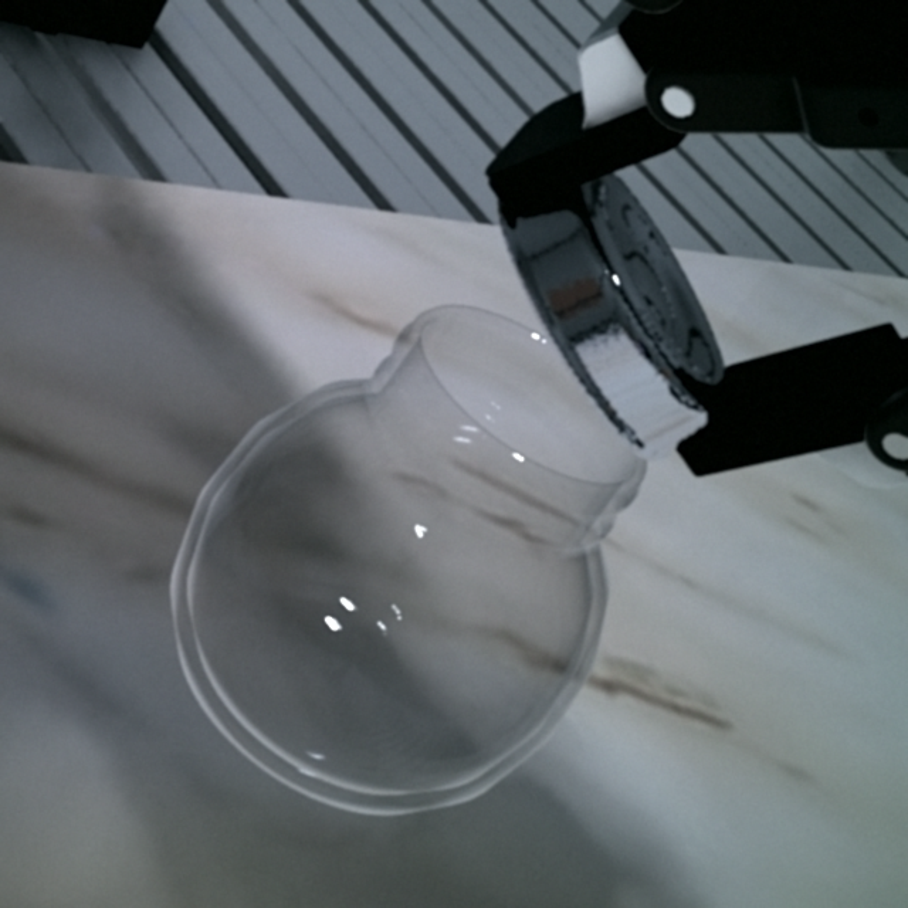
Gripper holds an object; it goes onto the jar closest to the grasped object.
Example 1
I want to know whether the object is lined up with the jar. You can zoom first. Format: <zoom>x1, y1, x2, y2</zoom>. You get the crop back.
<zoom>428, 150, 908, 630</zoom>
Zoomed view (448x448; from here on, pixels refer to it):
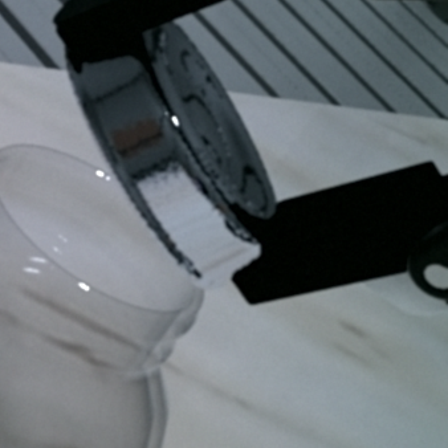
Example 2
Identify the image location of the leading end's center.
[144, 160]
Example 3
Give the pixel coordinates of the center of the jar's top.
[98, 227]
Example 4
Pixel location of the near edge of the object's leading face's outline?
[124, 201]
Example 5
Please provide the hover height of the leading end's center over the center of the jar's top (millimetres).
16 mm
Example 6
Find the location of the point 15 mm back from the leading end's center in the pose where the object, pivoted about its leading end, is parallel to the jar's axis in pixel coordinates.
[190, 94]
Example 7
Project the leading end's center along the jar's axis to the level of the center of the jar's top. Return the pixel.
[96, 226]
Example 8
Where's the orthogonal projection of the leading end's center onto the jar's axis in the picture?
[145, 160]
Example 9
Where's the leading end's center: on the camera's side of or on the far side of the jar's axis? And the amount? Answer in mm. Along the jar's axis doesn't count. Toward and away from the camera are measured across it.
0 mm
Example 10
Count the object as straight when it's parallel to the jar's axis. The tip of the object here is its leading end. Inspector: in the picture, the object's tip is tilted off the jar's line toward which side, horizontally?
Left
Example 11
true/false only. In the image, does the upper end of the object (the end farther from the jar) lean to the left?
false
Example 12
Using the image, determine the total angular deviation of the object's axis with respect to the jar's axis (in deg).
25°
